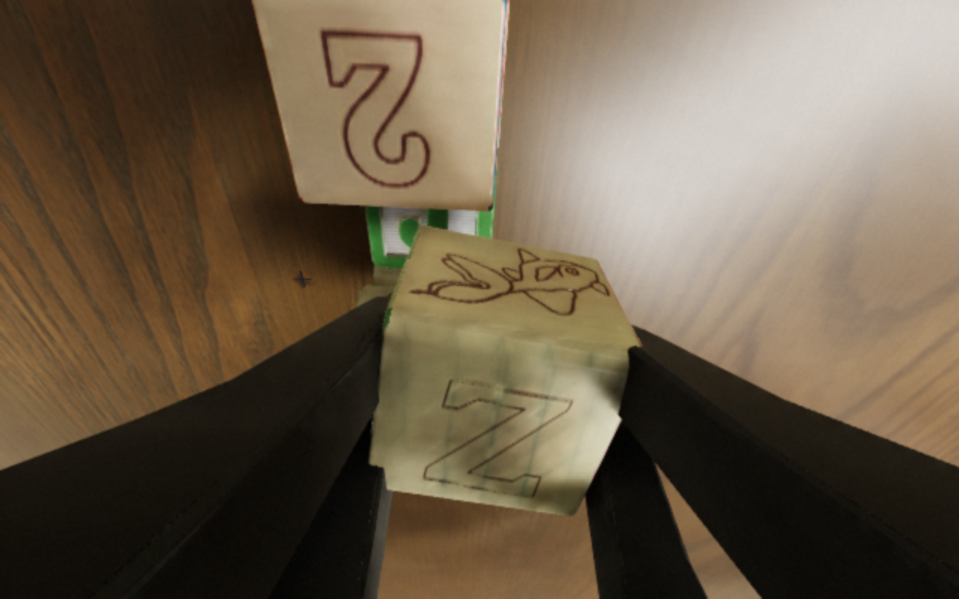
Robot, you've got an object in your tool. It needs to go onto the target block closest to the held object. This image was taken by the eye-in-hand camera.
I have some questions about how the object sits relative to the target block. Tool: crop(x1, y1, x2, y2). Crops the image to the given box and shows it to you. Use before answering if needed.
crop(260, 50, 740, 530)
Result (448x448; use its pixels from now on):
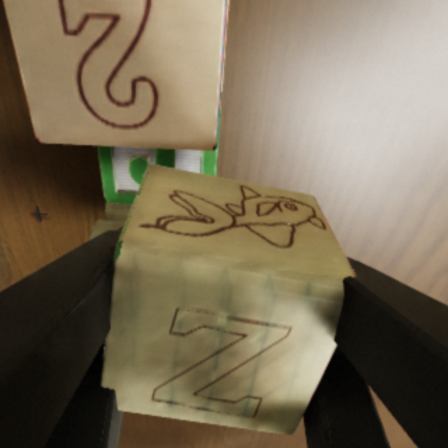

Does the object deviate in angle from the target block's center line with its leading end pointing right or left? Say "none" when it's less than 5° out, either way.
none

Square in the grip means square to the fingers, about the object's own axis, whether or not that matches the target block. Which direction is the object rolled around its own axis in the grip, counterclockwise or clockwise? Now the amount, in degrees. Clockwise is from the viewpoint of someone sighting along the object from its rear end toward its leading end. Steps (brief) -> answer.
Across its leading end, its midline runs from [139, 231] to [288, 258]
Square in the fingers, that would run from [138, 241] to [291, 248]
So it's rolled about 9° clockwise
Answer: Clockwise, 9°

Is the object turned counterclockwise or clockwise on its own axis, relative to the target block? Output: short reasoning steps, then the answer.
Across its leading end, its midline runs from [139, 231] to [288, 258]
Matched to the target block, that would run from [138, 241] to [291, 249]
So it's rolled about 9° clockwise
Answer: Clockwise

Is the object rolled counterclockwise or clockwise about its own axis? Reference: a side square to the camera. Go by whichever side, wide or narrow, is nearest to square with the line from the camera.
Clockwise

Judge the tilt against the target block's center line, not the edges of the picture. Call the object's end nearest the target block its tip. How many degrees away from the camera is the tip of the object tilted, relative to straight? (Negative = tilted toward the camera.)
10°
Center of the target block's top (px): [157, 158]
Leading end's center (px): [215, 245]
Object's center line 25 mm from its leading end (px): [216, 334]
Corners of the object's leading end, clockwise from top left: [149, 160], [312, 192], [268, 314], [131, 291]
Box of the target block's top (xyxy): [88, 96, 222, 209]
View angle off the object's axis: 31°

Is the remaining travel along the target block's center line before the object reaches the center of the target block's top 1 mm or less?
No
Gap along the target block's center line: 30.6 mm
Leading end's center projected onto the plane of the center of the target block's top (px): [215, 166]
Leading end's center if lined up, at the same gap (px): [140, 235]
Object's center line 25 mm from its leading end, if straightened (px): [214, 354]
